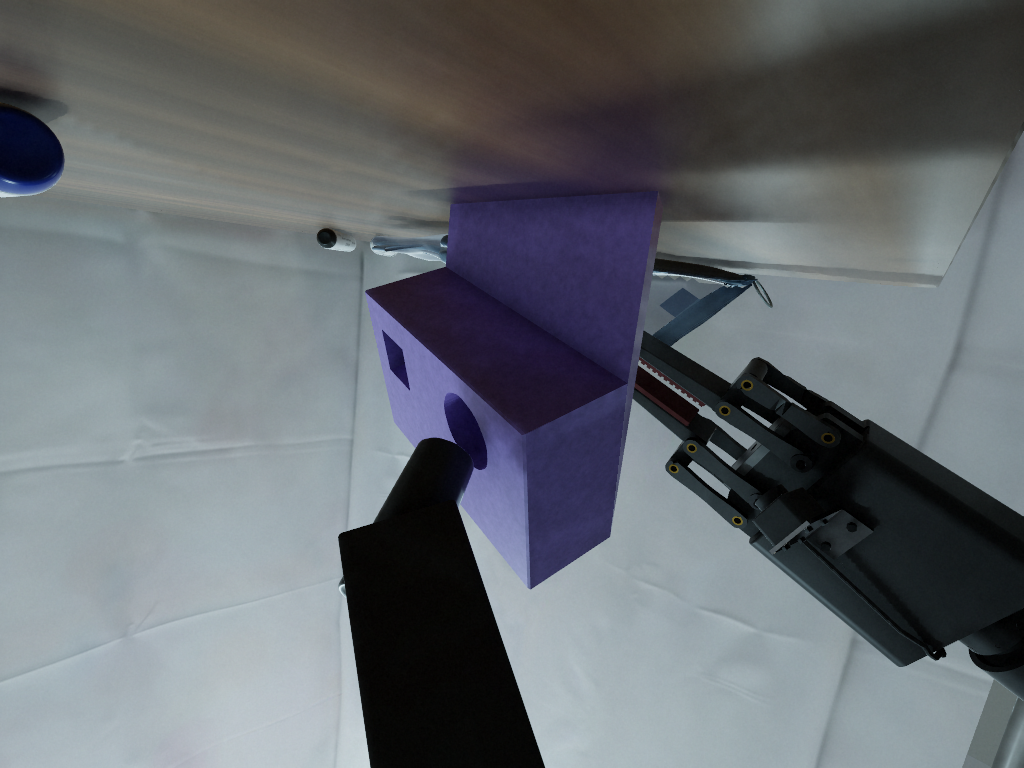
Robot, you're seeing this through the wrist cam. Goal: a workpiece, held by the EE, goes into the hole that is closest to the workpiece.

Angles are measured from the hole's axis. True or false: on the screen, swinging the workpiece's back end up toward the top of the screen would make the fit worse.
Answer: False
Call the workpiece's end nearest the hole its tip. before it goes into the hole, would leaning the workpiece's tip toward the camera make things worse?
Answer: no
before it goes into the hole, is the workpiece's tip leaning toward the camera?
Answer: no
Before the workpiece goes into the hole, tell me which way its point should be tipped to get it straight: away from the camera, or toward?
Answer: Toward
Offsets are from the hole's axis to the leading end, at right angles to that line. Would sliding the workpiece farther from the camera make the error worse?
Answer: No
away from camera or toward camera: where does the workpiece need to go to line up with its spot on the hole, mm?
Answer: away from camera, 4.1 mm
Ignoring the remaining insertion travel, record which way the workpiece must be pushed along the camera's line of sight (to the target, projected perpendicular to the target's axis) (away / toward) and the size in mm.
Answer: Away, 4.1 mm
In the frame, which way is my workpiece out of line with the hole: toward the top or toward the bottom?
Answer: bottom
